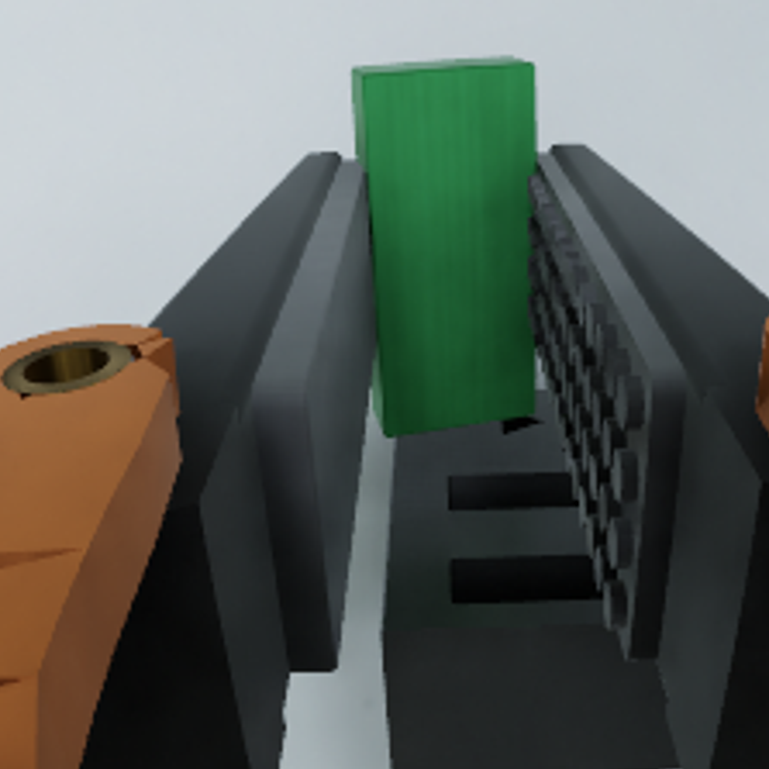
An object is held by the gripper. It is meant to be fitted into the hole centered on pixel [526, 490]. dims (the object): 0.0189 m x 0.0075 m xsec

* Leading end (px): (454, 414)
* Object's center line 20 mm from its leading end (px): (449, 259)
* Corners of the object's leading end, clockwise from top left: (372, 412), (516, 390), (537, 416), (385, 440)
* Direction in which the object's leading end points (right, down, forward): [0.05, 0.88, 0.46]
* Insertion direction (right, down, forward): [0.04, 0.88, 0.47]
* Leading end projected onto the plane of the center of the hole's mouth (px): (455, 476)
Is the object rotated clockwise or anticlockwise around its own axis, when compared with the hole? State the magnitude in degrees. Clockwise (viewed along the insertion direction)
Anticlockwise, 15°
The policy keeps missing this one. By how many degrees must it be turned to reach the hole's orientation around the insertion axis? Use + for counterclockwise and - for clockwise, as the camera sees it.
-15°
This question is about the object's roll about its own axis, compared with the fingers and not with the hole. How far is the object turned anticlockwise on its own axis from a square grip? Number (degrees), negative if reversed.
14
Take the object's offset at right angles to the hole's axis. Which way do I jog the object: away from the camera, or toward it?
toward
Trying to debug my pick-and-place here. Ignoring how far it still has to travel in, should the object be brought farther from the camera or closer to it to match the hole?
Closer
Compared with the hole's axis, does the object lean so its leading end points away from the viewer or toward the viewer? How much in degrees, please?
0°
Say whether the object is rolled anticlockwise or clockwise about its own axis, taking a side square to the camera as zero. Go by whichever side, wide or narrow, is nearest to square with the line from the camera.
Anticlockwise
